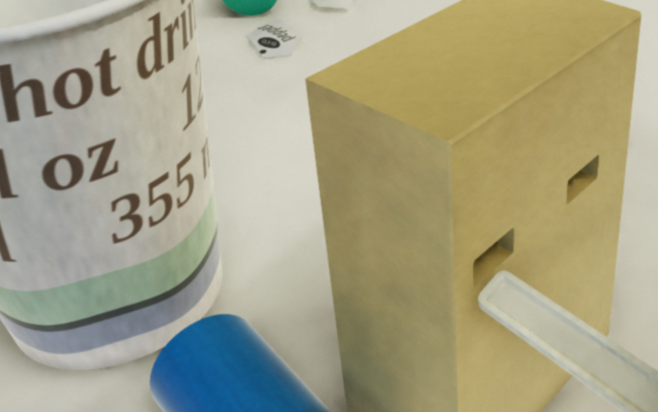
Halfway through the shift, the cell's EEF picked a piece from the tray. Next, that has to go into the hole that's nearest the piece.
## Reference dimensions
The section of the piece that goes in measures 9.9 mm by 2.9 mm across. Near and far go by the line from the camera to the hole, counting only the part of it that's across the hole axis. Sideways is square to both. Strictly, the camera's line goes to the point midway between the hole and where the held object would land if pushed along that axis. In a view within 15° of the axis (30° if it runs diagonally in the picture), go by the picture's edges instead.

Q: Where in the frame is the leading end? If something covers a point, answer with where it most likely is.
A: (488, 286)

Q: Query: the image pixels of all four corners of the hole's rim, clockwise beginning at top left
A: (473, 261), (514, 226), (513, 252), (473, 288)

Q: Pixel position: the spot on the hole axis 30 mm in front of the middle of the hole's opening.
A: (614, 317)

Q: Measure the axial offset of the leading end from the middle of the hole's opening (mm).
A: 2.0 mm

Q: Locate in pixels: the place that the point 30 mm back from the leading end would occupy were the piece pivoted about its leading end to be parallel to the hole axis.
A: (609, 350)

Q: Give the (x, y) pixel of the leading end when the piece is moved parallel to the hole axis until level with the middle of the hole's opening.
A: (481, 282)

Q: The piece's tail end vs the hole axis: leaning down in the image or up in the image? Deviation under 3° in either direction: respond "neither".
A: down

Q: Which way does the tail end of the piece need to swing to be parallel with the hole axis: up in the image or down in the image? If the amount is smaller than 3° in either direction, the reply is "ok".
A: up

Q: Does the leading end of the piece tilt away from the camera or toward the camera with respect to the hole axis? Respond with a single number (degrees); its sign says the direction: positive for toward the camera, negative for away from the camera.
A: 8.4

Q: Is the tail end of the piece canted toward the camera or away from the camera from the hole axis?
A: away

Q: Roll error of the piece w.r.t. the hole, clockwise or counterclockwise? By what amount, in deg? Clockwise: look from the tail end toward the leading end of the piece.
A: counterclockwise, 17.3°
